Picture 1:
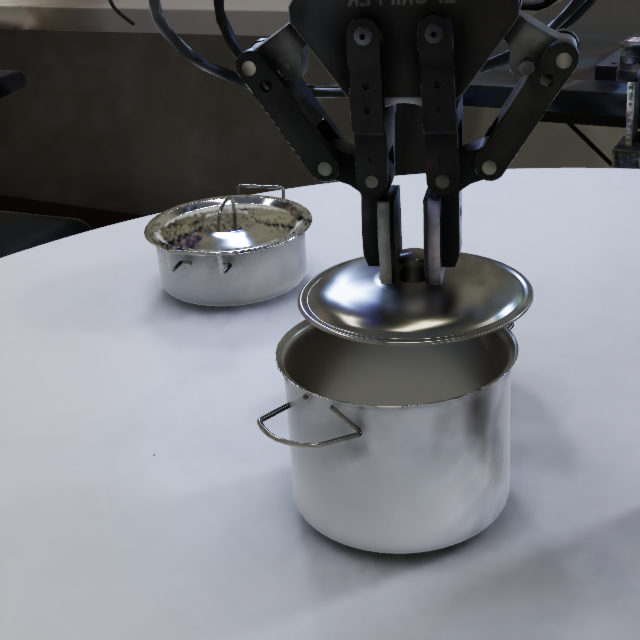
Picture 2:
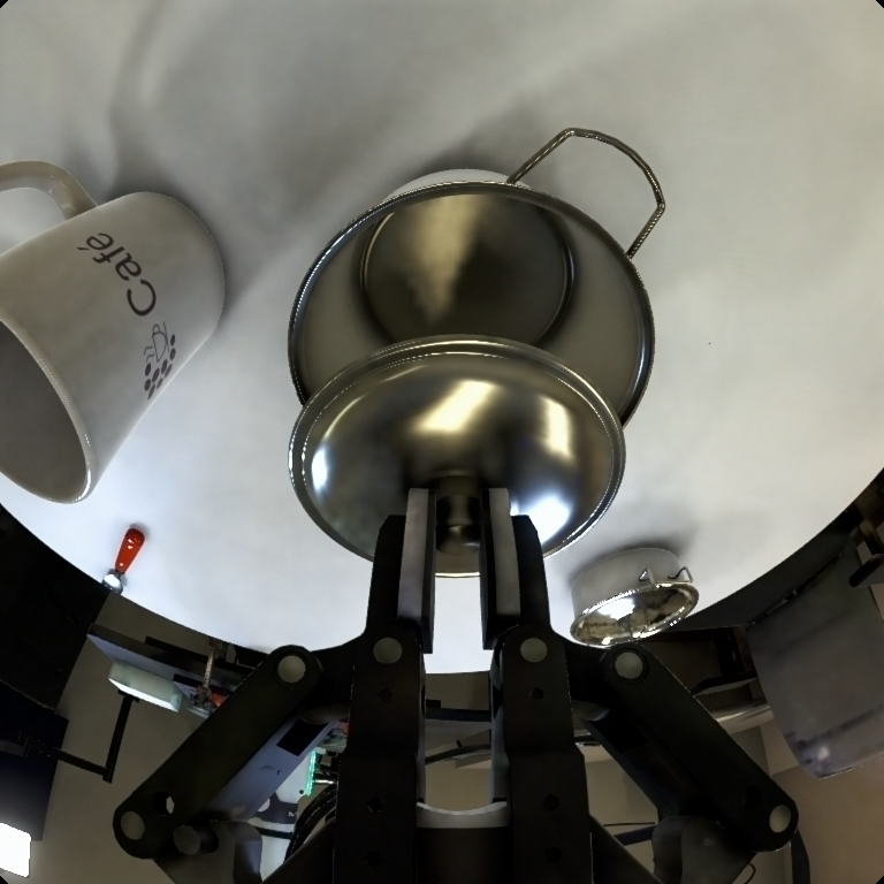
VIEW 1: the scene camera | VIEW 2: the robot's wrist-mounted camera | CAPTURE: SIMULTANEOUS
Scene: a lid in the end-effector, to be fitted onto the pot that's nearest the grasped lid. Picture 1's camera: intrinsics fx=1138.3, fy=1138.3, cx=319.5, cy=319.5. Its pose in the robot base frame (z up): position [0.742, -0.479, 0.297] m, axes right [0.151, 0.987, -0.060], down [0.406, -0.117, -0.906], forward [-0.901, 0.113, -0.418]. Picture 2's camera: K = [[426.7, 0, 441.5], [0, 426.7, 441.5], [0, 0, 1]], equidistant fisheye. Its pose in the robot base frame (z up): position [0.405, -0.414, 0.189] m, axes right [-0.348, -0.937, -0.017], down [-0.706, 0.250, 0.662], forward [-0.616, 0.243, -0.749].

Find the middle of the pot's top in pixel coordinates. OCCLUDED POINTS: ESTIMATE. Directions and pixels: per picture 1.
(395, 347)
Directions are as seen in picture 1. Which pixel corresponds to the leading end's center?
(414, 294)
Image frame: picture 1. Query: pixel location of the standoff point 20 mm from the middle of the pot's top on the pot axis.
(394, 301)
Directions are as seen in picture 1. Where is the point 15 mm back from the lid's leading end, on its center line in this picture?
(413, 261)
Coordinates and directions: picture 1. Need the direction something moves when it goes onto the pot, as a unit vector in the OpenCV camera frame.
[0.06, 0.91, 0.42]
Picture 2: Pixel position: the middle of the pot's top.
(474, 375)
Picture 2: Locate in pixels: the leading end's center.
(457, 489)
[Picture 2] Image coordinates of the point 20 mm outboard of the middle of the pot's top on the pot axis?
(478, 426)
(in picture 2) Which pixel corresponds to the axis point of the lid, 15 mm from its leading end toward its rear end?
(458, 531)
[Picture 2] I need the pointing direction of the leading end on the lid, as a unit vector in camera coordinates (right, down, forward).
[0.01, -0.66, 0.75]
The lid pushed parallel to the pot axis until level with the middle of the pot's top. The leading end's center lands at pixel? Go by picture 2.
(457, 468)
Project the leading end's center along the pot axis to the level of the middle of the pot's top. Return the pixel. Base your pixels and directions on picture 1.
(414, 313)
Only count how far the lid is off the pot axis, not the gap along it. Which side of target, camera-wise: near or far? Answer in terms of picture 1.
Far.
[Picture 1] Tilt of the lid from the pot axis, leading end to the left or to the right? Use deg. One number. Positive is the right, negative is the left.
1
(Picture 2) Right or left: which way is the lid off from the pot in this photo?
It's off to the left.
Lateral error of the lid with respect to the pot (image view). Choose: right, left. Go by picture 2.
Left
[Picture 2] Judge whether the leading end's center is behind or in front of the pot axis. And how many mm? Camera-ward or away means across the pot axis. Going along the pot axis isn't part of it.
behind, 32.3 mm
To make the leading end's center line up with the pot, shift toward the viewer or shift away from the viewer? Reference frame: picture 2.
toward
